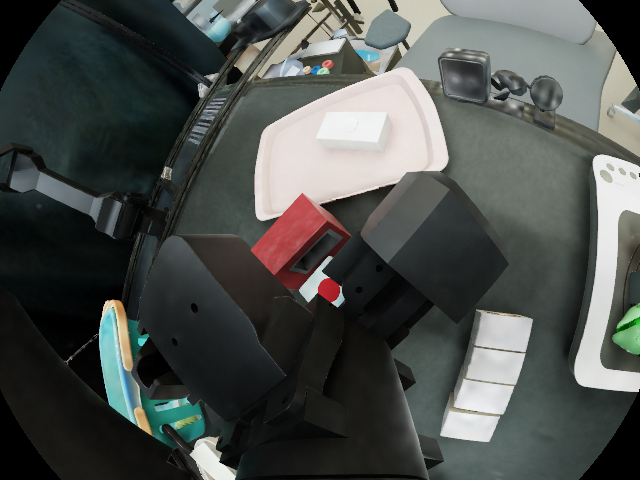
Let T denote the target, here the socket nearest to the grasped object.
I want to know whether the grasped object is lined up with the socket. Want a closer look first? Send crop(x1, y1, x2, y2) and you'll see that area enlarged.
crop(250, 190, 370, 310)
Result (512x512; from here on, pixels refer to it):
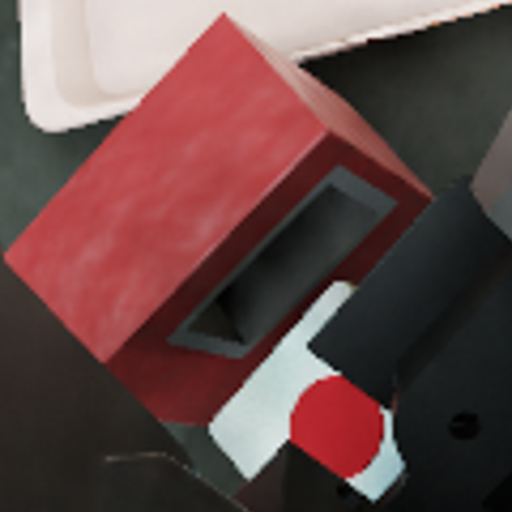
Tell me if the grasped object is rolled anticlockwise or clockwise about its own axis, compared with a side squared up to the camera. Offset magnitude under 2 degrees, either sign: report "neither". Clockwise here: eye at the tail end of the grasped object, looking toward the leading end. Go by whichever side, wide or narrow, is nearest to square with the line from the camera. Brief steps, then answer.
Across its leading end, its midline runs from (235, 430) to (362, 285)
Square to the camera, that would run from (223, 426) to (371, 292)
So it's rolled about 16° anticlockwise
Final answer: Anticlockwise
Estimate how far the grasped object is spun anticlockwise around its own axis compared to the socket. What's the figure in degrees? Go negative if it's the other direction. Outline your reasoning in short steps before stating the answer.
Across its leading end, its midline runs from (235, 430) to (362, 285)
Matched to the socket, that would run from (235, 429) to (363, 285)
So it's rolled about 0°
Final answer: 0
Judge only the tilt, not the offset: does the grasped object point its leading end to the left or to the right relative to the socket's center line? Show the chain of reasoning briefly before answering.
Leading end at (297, 359)
20 mm back along its center line: (365, 434)
If it were straight, that would be at (357, 440)
The difference has a component of 10.0 px to the right
At about 5.51 px/mm, that's 10.0 / 5.51 = 1.8 mm
Its tail end leans asin(1.8 / 20) = 5° that way, so its leading end points to the left
Final answer: Left
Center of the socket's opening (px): (285, 270)
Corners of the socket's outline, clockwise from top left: (327, 182), (381, 213), (248, 345), (183, 329)
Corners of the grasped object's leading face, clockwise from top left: (338, 276), (384, 293), (262, 431), (205, 428)
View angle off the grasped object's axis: 67 degrees
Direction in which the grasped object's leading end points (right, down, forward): [-0.62, -0.62, 0.48]
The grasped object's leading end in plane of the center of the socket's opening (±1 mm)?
No
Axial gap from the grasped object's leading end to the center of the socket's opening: 16.8 mm
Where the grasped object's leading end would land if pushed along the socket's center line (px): (251, 296)
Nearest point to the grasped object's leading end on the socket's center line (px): (333, 332)
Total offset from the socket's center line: 8.5 mm
